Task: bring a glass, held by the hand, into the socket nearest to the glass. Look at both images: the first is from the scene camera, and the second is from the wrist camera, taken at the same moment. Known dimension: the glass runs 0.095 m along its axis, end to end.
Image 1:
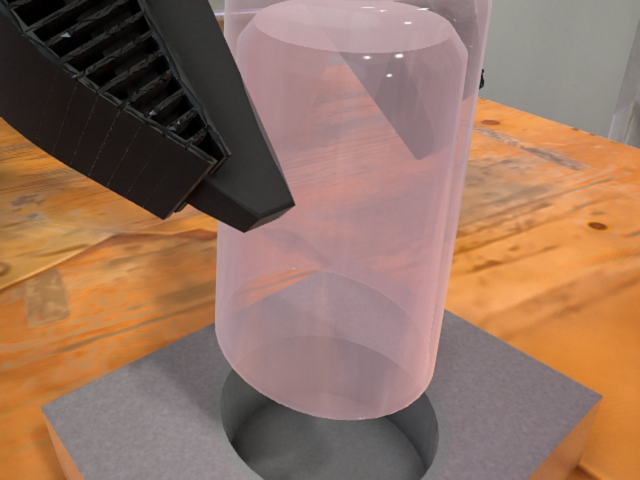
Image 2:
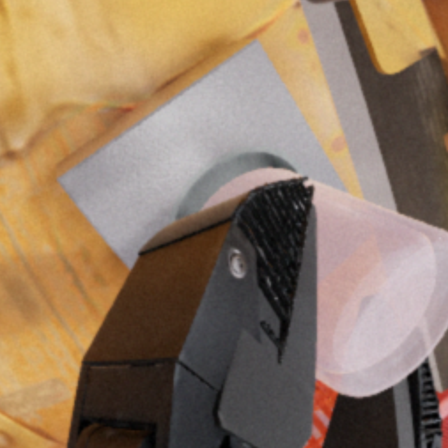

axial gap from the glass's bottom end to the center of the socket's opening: 24.1 mm
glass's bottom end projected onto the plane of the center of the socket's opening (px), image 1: (322, 395)
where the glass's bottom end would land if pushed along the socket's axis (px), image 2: (234, 218)
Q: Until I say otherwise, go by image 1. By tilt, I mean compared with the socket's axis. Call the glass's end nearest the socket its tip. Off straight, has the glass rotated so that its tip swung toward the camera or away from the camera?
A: Away from the camera
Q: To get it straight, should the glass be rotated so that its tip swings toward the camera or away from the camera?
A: Toward the camera
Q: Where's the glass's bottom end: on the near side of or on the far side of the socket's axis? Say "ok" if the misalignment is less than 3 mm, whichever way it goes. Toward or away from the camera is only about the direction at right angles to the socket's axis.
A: far side
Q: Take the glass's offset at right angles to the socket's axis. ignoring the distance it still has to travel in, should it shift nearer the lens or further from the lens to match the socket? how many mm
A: nearer the lens, 4.1 mm
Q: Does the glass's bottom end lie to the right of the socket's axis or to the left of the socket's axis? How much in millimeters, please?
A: 1.1 mm left
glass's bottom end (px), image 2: (254, 235)
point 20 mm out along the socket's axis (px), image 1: (326, 354)
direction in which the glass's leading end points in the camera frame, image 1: [-0.06, 0.84, 0.54]
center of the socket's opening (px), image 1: (326, 406)
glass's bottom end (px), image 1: (322, 333)
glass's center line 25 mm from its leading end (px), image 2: (284, 253)
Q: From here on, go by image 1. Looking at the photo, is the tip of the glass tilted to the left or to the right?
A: To the left.
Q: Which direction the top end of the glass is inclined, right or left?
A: It is inclined to the right.
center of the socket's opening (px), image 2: (242, 216)
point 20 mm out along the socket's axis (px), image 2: (259, 230)
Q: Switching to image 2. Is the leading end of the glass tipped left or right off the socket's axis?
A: left
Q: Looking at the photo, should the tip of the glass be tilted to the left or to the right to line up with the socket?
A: To the right.
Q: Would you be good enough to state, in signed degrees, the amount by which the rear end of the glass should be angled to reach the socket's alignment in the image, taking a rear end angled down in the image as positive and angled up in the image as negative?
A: +3°
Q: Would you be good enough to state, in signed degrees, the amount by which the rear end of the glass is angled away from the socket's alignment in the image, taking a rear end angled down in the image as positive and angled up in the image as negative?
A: -3°
